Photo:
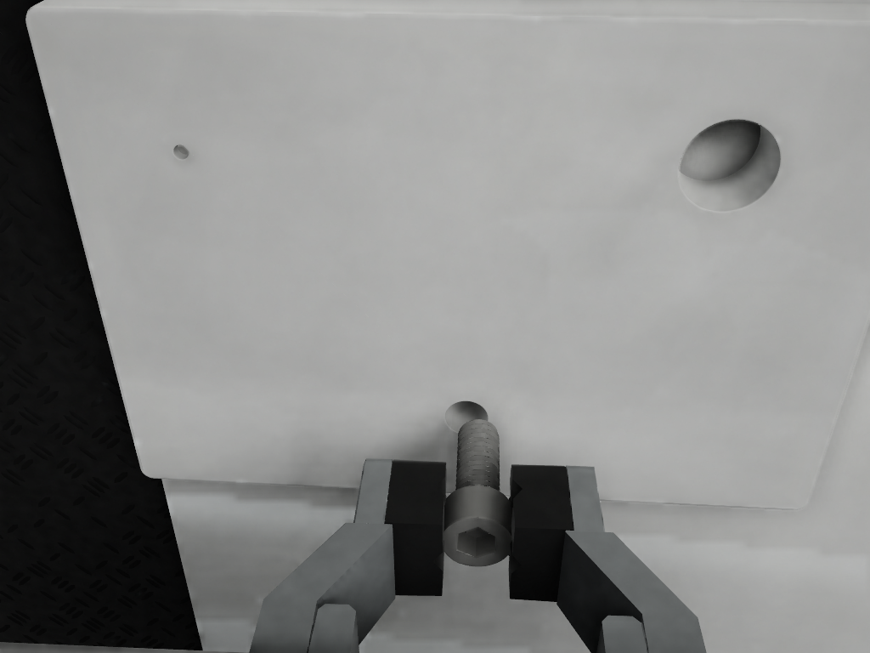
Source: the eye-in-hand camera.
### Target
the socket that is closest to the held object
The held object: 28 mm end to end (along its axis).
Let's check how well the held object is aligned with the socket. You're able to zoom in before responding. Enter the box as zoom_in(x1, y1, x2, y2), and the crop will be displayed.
zoom_in(330, 400, 560, 630)
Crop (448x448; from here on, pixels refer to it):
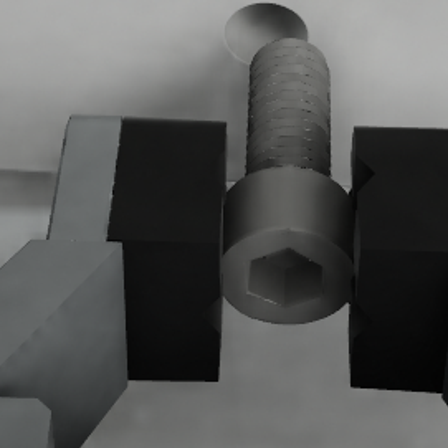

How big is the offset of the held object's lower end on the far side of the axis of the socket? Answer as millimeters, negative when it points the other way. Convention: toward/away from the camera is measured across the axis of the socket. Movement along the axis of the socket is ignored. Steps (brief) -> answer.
Leading end at [289, 68], socket at [265, 36]
Gap along the axis ≈ 8.8 mm
Pushed straight in, it lands at [292, 15]
Its miss has a component of 22.6 px to the near side
Scale that way ≈ 7.13 px/mm
Offset = 22.6 / 7.13 = 3.2 mm
Answer: -3.2

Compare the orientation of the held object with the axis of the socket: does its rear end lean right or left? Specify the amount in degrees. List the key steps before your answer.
Leading end at [289, 68]
20 mm back along its center line: [287, 211]
If it were straight, that would be at [284, 208]
The difference has a component of 3.6 px right
At about 10.65 px/mm, that's 3.6 / 10.65 = 0.3 mm
Its rear end leans asin(0.3 / 20) = 1° that way, so its leading end points left
Answer: Right, 1°

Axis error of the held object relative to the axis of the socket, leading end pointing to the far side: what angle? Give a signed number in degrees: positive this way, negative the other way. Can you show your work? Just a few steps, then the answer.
Leading end at [289, 68]
20 mm back along its center line: [287, 211]
If it were straight, that would be at [284, 208]
The difference has a component of 3.3 px to the far side
At about 7.61 px/mm, that's 3.3 / 7.61 = 0.4 mm
Its rear end leans asin(0.4 / 20) = 1° that way, so its leading end points to the near side
Answer: -1
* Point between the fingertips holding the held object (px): [288, 162]
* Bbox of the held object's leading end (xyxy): [249, 38, 330, 98]
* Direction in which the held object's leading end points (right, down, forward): [0.05, -0.57, 0.82]
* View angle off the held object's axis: 42°
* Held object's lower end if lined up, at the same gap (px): [262, 90]
